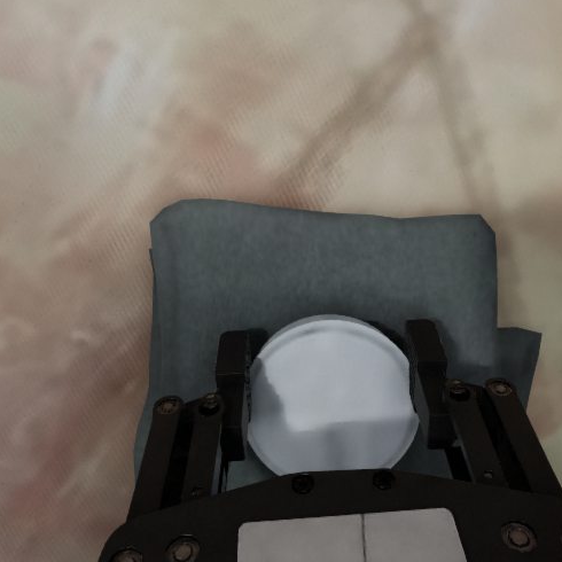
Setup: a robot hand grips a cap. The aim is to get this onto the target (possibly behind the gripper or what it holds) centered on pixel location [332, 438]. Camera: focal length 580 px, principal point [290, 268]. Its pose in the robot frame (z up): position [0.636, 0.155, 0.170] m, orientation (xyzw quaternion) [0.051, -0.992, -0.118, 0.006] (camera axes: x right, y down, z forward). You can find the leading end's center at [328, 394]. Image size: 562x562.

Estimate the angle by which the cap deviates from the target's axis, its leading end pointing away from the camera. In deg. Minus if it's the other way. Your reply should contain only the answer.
+3
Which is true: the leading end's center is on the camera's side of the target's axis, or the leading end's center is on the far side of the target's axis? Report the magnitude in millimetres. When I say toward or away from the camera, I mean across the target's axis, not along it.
Camera's side, 17.3 mm
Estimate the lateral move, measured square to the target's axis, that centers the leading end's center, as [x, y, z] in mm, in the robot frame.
[-3.4, 17.0, 0.0]
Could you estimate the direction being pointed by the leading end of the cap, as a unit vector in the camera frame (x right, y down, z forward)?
[0.00, -0.18, 0.98]
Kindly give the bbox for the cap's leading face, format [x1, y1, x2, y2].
[246, 314, 410, 469]
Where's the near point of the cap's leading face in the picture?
[317, 314]
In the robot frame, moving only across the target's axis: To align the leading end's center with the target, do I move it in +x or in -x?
-x
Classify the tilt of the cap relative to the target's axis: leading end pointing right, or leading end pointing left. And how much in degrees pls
Left, 1°
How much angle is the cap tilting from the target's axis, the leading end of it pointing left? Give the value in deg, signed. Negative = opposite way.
+1
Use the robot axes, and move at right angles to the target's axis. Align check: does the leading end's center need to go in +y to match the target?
Yes
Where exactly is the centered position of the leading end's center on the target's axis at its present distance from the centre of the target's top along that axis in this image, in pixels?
[333, 445]
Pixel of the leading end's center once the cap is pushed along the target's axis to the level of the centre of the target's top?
[327, 387]
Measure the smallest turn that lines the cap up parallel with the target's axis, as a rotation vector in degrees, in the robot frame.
[-3, 0, 0]
